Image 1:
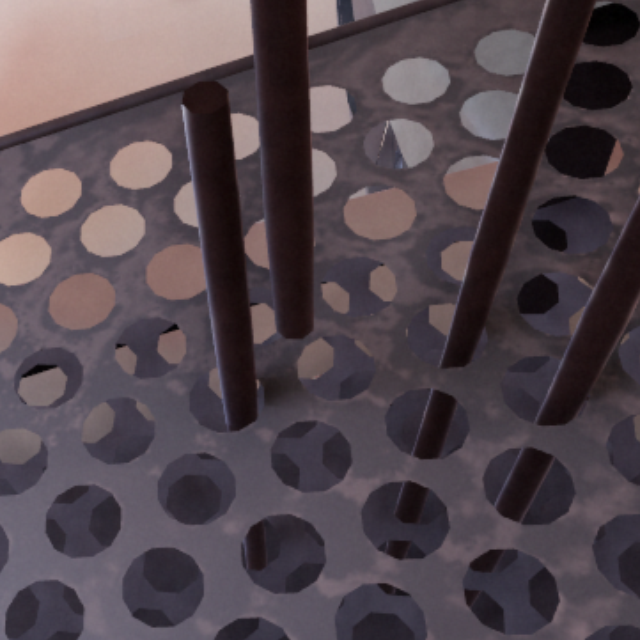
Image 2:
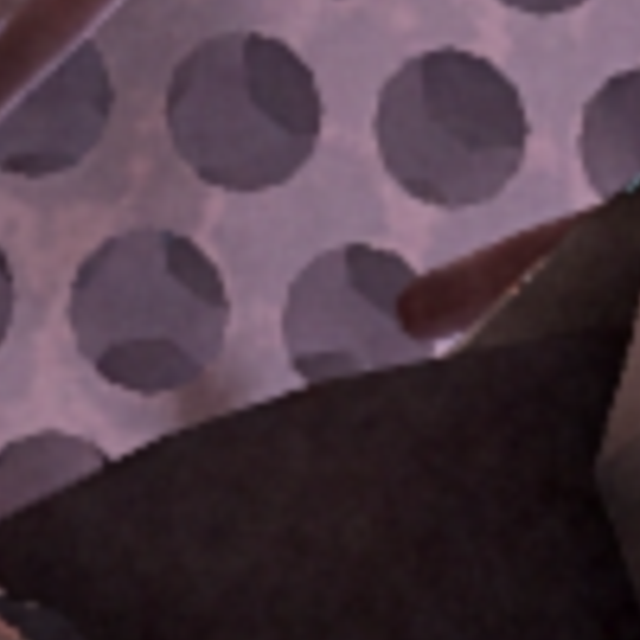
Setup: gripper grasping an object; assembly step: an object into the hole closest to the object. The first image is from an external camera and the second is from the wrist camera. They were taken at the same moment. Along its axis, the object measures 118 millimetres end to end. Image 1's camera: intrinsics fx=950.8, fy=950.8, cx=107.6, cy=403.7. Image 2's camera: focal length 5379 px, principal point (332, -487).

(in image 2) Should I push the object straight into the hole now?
No. Move the object 3 mm to the far side. Then slide it straight in.
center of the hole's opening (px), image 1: (310, 456)
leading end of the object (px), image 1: (294, 323)
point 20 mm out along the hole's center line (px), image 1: (306, 346)
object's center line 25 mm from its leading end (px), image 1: (286, 104)
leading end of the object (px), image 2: (429, 310)
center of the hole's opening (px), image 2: (360, 326)
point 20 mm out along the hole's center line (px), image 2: (489, 275)
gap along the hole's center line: 19 mm
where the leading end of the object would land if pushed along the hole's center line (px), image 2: (310, 357)
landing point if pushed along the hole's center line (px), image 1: (300, 431)
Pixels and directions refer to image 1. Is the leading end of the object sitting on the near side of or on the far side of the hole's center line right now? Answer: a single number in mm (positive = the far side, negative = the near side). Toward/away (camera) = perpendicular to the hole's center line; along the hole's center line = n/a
3
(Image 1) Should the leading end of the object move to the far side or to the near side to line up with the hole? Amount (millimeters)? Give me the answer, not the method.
near side, 3 mm
